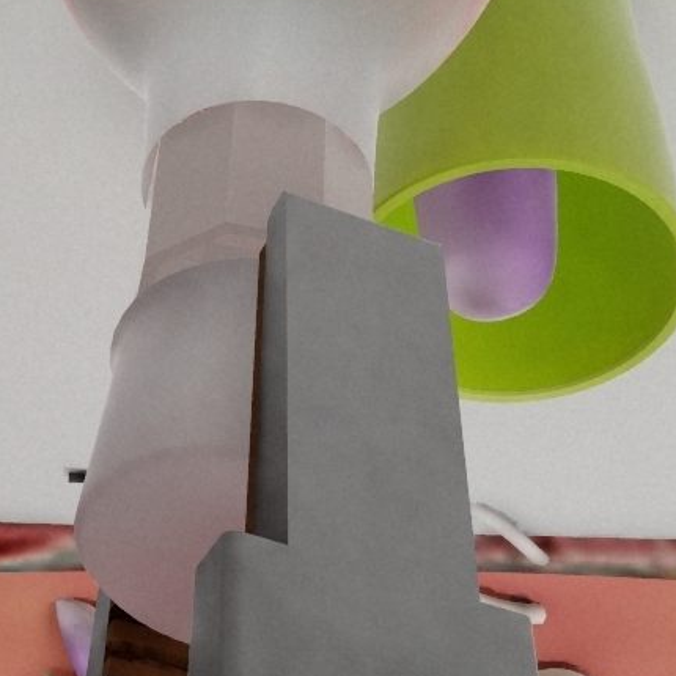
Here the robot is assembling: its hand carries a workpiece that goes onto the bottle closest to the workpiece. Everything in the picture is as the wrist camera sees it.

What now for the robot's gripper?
Tilt the workpiece's tail end 5° right and 2° away from the camera, pivoting on its leading end. Shift the workpiece 2.5 mm left. Then guide it straight on.
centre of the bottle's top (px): (249,310)
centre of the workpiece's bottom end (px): (270,380)
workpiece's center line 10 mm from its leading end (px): (256,458)
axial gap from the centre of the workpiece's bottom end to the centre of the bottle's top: 9.0 mm
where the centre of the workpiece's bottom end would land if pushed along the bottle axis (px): (274,312)
